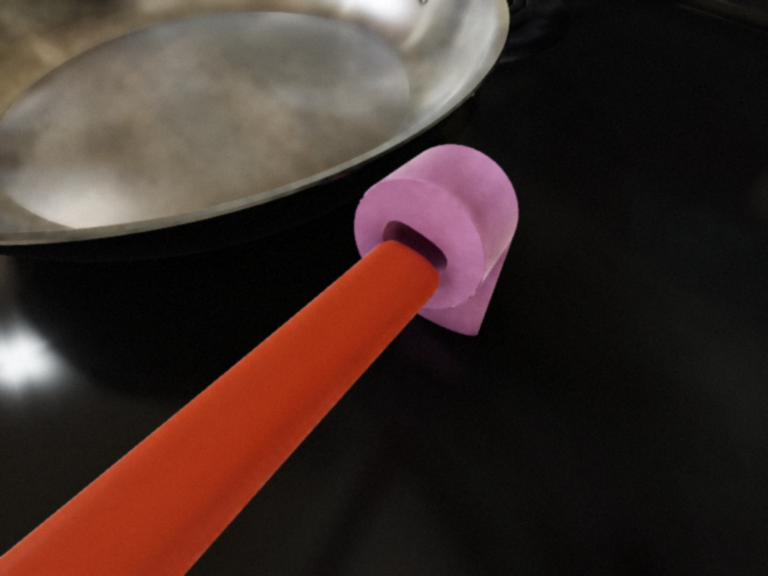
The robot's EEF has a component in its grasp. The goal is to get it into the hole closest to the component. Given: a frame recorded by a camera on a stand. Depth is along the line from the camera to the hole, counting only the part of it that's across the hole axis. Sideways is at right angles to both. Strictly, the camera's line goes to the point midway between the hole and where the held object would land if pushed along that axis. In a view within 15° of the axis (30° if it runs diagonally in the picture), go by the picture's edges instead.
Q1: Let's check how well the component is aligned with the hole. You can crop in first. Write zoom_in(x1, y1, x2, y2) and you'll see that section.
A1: zoom_in(260, 150, 540, 430)
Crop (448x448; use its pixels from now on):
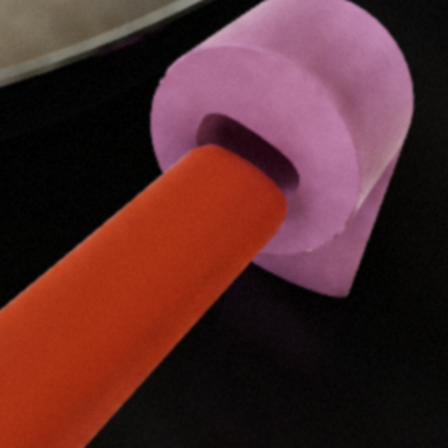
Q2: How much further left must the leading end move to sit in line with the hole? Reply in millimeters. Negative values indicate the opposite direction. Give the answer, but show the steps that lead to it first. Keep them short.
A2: Leading end at (249, 176), hole at (246, 159)
Gap along the axis ≈ 2.8 mm
Pushed straight in, it lands at (258, 167)
Its miss has a component of 14.4 px right
Scale that way ≈ 6.73 px/mm
Offset = 14.4 / 6.73 = 2.1 mm
=> 2.1
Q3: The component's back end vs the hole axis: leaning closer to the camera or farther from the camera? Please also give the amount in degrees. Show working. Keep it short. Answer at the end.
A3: Leading end at (249, 176)
30 mm back along its center line: (129, 292)
If it were straight, that would be at (126, 305)
The difference has a component of 10.9 px closer to the camera
At about 4.8 px/mm, that's 10.9 / 4.8 = 2.3 mm
Its back end leans asin(2.3 / 30) = 4° that way, so its leading end points farther from the camera
=> 4° closer
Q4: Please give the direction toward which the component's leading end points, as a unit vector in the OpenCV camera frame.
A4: [0.50, -0.48, 0.72]
